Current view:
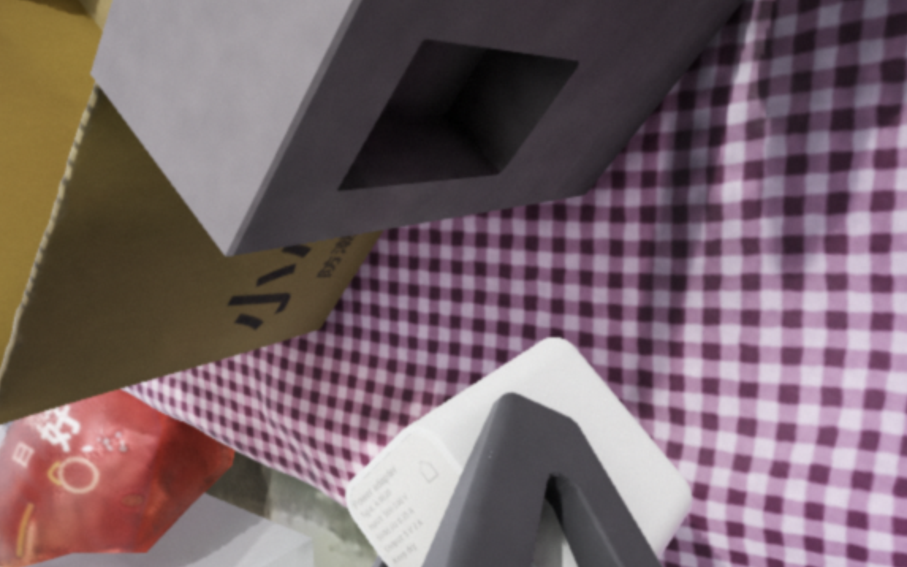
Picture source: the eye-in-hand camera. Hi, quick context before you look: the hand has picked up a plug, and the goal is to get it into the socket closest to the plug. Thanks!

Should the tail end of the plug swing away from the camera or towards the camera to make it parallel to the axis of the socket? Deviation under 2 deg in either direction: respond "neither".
towards
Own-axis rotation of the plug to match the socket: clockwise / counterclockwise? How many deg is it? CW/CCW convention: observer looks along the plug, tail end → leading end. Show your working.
Across its leading end, its midline runs from (422, 435) to (495, 367)
Matched to the socket, that would run from (421, 435) to (495, 366)
So it's rolled about 1° counterclockwise
Answer: clockwise, 1 deg
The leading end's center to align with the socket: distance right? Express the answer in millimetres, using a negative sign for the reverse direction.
33.3
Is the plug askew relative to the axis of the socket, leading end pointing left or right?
right
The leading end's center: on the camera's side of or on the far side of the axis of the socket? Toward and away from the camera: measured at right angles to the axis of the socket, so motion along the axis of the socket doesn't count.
far side
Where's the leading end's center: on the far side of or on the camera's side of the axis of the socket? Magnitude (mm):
far side, 16.1 mm
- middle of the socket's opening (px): (470, 120)
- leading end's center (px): (457, 403)
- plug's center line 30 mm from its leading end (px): (568, 546)
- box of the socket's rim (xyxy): [336, 38, 581, 191]
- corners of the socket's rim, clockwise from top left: (423, 38), (581, 61), (500, 174), (336, 191)
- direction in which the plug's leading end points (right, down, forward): [-0.62, -0.76, 0.20]
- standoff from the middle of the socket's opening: 31.2 mm
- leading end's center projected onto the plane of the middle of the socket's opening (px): (353, 275)
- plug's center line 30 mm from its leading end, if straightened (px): (571, 545)
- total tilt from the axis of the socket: 6 deg
